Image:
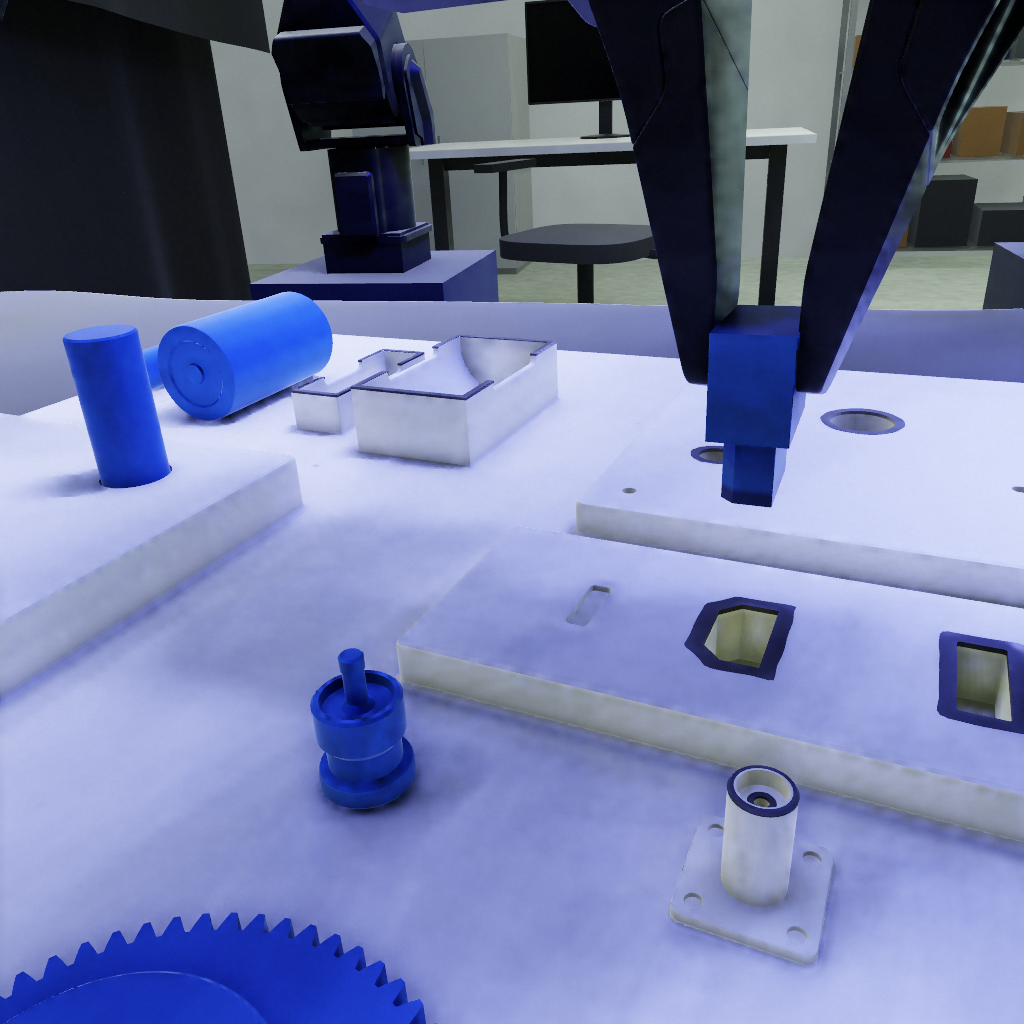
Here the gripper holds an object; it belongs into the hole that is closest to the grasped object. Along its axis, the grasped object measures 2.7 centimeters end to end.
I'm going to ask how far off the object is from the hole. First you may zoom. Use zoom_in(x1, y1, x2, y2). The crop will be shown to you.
zoom_in(554, 250, 1024, 720)
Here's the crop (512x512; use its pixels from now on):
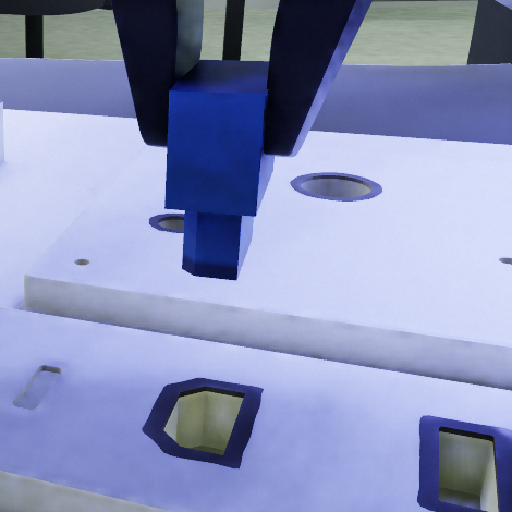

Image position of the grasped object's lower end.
(216, 256)

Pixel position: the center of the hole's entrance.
(202, 416)

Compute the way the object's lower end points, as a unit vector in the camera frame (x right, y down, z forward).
[0.05, 0.91, 0.41]

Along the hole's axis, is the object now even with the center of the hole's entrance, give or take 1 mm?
No

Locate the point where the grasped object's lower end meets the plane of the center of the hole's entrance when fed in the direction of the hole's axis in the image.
(205, 406)

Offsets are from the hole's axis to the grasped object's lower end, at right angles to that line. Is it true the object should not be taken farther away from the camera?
Yes

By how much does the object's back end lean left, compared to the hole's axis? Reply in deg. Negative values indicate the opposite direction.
0.6
